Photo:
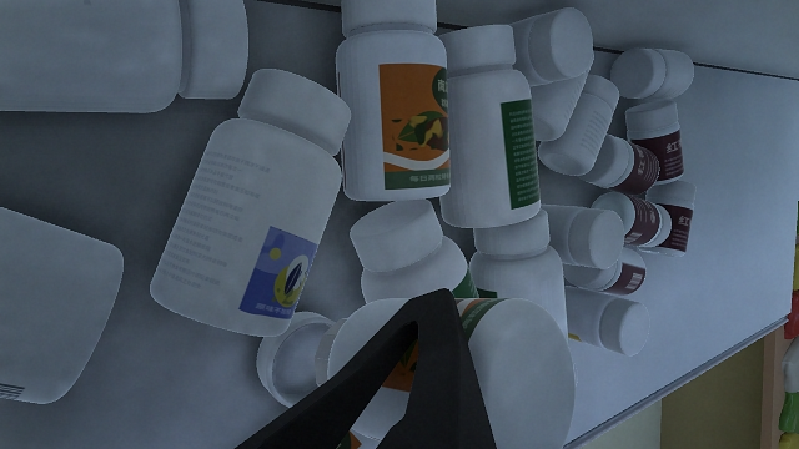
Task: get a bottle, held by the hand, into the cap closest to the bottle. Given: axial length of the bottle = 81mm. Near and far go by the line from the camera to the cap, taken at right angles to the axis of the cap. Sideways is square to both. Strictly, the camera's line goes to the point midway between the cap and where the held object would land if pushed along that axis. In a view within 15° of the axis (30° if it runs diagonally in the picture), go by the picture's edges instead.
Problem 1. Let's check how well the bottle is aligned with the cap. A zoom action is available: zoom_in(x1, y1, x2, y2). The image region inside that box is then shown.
zoom_in(190, 69, 570, 449)
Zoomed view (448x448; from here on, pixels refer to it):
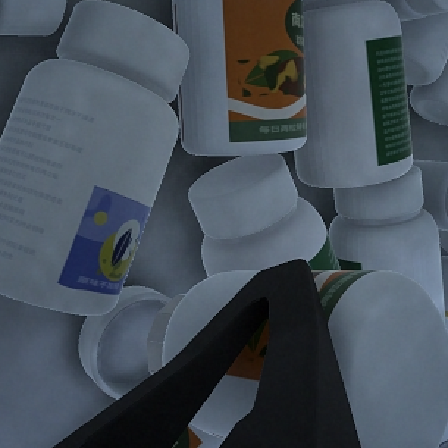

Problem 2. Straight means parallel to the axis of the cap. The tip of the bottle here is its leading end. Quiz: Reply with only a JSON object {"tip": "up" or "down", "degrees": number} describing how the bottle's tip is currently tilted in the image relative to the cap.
{"tip": "down", "degrees": 13}

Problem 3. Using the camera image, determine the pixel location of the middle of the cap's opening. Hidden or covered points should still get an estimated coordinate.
(144, 348)

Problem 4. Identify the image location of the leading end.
(191, 344)

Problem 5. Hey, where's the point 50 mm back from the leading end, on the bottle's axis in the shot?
(304, 362)

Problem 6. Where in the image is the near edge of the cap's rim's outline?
(108, 324)

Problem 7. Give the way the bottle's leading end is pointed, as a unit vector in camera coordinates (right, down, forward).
[-0.66, 0.11, 0.75]

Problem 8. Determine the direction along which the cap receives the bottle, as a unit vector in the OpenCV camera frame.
[-0.58, -0.09, 0.81]

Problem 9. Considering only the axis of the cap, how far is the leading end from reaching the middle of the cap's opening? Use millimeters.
29 mm

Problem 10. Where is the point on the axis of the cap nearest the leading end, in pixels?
(183, 376)

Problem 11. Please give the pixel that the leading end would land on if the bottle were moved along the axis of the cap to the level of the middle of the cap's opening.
(151, 319)

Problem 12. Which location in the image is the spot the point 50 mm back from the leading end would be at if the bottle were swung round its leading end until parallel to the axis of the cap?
(289, 405)

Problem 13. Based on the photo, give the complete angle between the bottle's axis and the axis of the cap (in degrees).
13°
